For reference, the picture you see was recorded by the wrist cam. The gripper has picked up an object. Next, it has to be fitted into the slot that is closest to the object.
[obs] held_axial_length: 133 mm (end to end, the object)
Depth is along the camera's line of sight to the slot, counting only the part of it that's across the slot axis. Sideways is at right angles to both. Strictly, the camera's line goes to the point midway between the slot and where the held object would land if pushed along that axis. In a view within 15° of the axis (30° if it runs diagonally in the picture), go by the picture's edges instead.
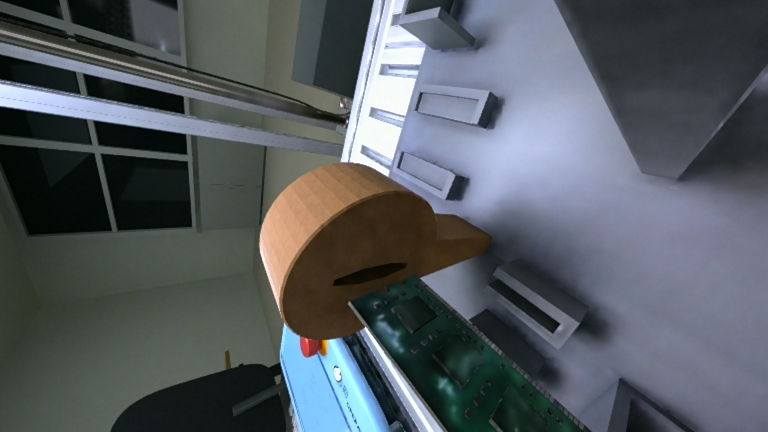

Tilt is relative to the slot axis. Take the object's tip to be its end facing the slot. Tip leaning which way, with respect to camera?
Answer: Toward the camera.
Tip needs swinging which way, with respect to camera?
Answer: Away from the camera.
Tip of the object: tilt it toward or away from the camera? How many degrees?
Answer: Away, 4°
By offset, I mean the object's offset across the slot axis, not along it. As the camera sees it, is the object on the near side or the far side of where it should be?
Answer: the near side
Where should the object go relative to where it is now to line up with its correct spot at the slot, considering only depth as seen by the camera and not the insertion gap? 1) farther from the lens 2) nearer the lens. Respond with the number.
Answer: 1
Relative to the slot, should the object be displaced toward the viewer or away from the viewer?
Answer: Away from the viewer
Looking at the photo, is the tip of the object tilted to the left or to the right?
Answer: To the left.
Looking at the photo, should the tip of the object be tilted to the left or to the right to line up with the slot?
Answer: To the right.
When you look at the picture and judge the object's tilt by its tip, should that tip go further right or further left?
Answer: The tip should go further right.
